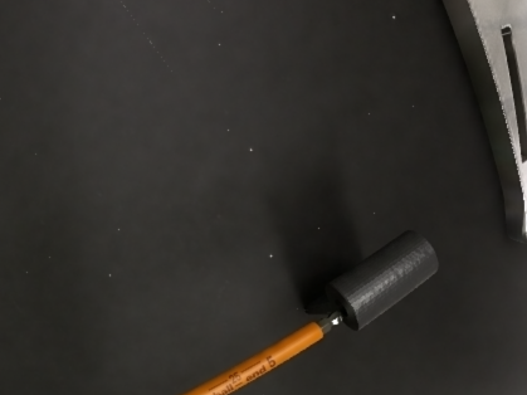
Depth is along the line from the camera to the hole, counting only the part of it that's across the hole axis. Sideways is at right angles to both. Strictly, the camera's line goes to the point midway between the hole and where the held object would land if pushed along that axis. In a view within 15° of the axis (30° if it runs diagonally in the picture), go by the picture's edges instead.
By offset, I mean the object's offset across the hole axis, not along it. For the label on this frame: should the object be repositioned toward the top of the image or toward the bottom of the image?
Top
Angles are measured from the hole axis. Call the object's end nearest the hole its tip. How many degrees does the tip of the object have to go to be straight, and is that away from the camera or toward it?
9.5°, toward the camera
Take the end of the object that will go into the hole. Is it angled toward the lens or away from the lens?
Away from the lens
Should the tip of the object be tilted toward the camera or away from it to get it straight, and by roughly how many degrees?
Toward the camera, 9.5°
